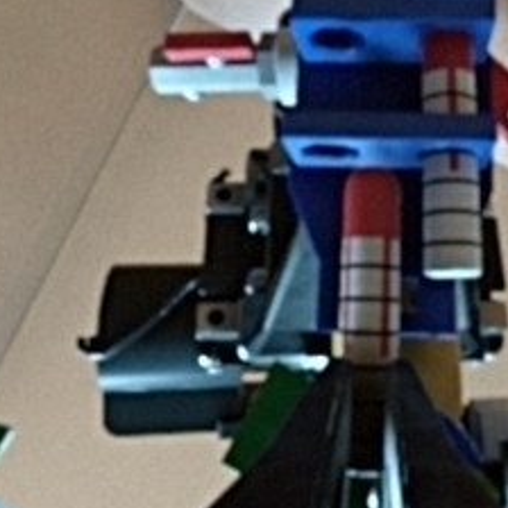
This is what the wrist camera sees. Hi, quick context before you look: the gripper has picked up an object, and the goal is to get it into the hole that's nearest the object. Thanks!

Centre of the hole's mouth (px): [331, 152]
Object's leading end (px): [373, 169]
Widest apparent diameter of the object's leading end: 46 px
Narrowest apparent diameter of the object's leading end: 11 px
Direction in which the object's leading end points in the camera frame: [0.03, -0.97, 0.26]
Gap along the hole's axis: 4 mm
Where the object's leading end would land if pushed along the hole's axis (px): [374, 149]
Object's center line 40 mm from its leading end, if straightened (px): [368, 425]

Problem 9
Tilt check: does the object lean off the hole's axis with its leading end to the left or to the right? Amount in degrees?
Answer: 0°

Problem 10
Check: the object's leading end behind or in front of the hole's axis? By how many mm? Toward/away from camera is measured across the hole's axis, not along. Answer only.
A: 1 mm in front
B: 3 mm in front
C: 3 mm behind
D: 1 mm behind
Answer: B

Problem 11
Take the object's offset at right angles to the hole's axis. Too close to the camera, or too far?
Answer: Too close.

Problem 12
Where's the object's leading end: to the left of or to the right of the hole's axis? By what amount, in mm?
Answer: Right, 7 mm

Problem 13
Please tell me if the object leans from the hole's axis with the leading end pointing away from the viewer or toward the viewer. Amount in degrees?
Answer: 0°
